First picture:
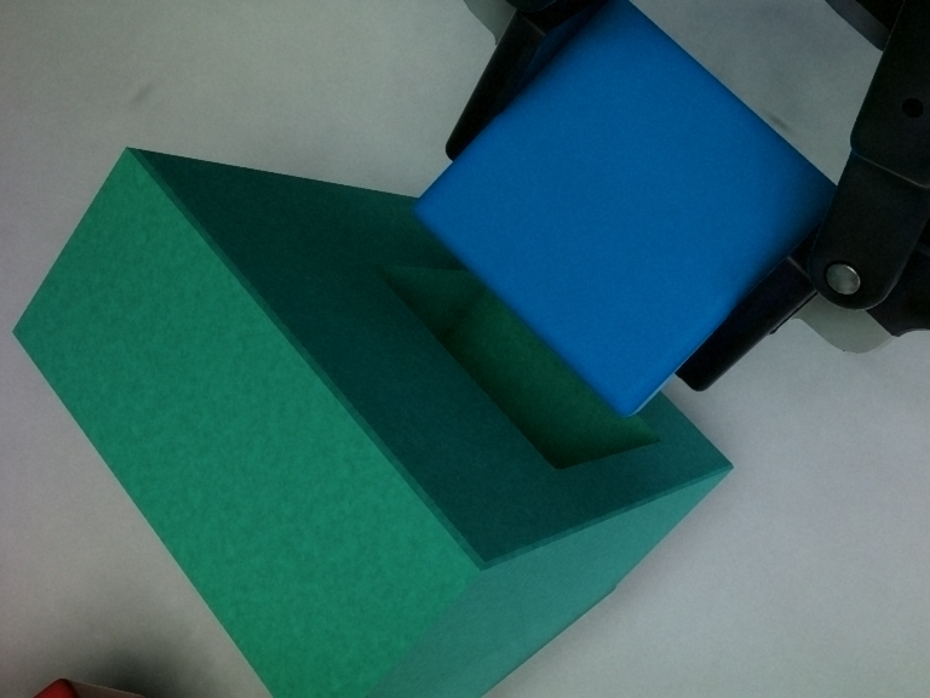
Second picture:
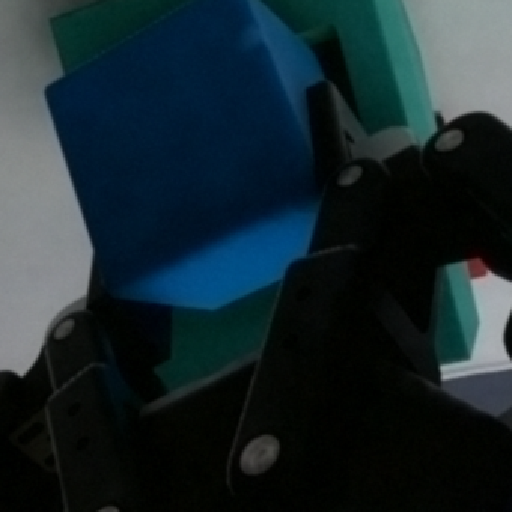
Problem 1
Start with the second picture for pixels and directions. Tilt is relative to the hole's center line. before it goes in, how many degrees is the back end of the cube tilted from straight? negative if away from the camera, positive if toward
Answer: -3°
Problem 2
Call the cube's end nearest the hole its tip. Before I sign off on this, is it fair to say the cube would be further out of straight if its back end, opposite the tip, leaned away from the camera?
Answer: Yes
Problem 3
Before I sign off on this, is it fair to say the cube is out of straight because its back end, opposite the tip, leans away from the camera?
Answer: Yes
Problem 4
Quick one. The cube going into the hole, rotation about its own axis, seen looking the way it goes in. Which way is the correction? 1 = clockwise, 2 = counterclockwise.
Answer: 1
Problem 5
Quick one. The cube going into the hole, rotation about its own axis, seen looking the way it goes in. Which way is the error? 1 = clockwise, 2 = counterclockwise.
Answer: 2
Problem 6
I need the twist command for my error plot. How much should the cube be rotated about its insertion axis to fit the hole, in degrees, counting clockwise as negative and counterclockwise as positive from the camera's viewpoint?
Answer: -11°
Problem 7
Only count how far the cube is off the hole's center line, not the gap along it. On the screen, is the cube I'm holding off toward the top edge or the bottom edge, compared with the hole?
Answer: bottom
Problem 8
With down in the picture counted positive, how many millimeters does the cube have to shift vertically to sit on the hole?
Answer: -7.9 mm
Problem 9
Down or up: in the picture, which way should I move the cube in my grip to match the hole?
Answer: up
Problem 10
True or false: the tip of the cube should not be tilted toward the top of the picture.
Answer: False
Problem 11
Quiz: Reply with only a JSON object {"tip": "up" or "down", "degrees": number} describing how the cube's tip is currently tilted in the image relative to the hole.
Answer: {"tip": "down", "degrees": 16}
